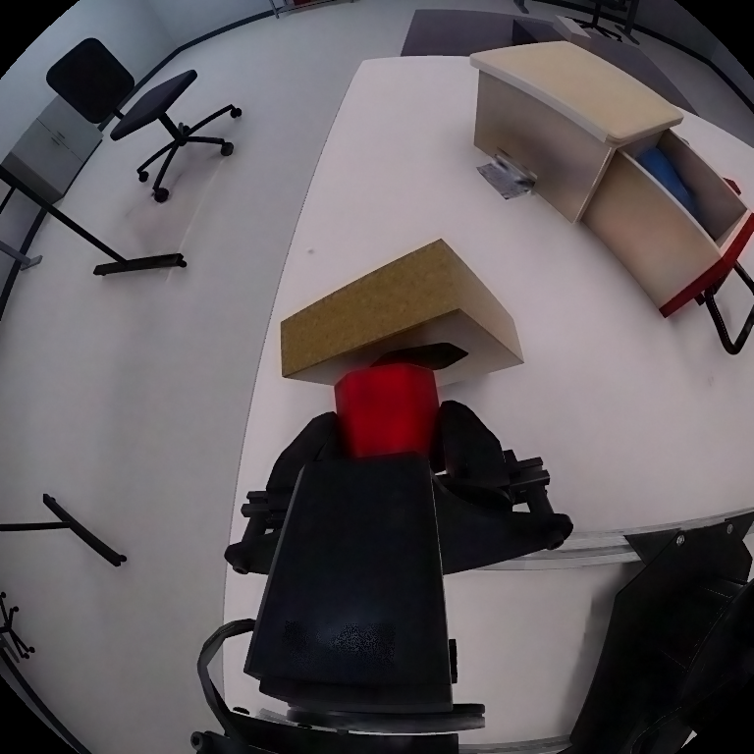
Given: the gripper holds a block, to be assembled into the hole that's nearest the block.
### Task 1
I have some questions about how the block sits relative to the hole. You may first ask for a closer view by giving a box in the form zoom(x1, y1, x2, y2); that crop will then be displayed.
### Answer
zoom(220, 280, 510, 570)
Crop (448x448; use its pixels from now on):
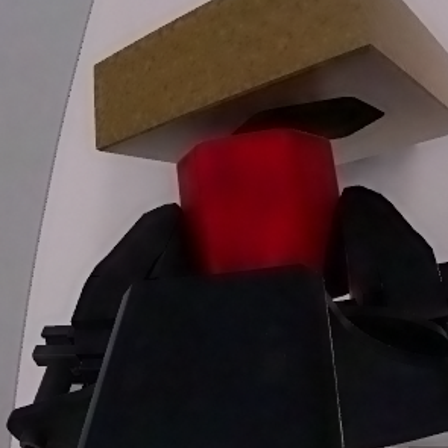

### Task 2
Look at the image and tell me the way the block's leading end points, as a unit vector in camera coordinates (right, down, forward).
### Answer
[-0.13, -0.97, 0.22]

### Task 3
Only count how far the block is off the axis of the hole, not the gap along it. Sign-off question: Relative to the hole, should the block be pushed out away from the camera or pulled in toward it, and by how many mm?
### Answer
Out away from the camera, 8.3 mm

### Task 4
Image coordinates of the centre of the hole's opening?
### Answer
(307, 125)

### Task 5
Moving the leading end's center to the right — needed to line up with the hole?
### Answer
Yes

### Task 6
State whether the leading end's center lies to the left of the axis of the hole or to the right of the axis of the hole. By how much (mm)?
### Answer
16.2 mm left

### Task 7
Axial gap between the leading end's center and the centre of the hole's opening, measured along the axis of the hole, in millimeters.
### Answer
6.5 mm

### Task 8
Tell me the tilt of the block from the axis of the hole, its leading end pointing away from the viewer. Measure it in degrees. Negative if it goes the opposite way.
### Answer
-2

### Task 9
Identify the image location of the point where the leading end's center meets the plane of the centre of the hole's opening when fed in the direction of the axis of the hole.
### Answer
(249, 125)

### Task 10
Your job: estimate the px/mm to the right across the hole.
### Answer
3.4

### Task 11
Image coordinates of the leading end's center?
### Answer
(252, 148)

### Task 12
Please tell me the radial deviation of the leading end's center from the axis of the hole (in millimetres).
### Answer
18.2
